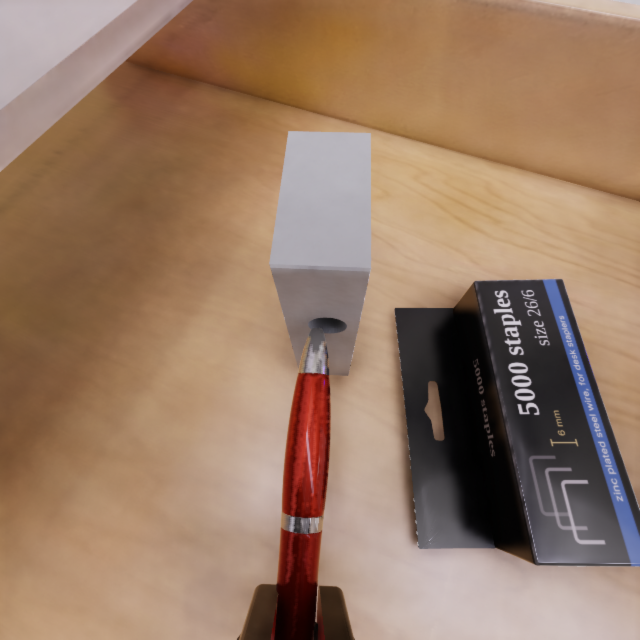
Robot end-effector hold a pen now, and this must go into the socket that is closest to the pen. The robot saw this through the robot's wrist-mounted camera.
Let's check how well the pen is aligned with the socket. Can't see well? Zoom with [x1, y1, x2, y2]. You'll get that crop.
[220, 280, 430, 490]
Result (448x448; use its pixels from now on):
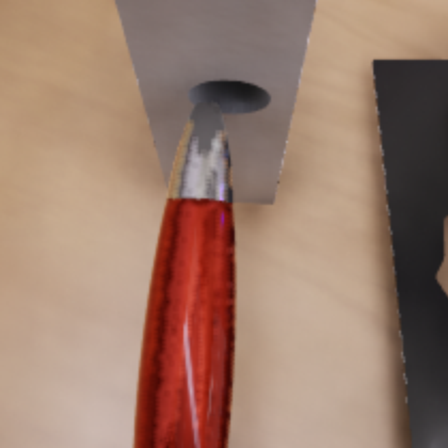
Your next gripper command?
Swing the pen's rear end 7 deg towards the camera, pivoting on its leading end. Shift the pen 3 mm right and 3 mm away from the camera. Then push it straight in.
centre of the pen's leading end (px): (207, 104)
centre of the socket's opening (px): (229, 98)
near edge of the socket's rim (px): (231, 80)
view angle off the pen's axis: 74 deg
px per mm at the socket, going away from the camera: 2.5
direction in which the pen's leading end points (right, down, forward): [0.07, -0.95, 0.30]
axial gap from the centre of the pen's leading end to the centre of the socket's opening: 3 mm
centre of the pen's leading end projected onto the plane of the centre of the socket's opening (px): (208, 87)
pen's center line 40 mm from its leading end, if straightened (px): (187, 390)
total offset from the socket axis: 5 mm
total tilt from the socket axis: 7 deg
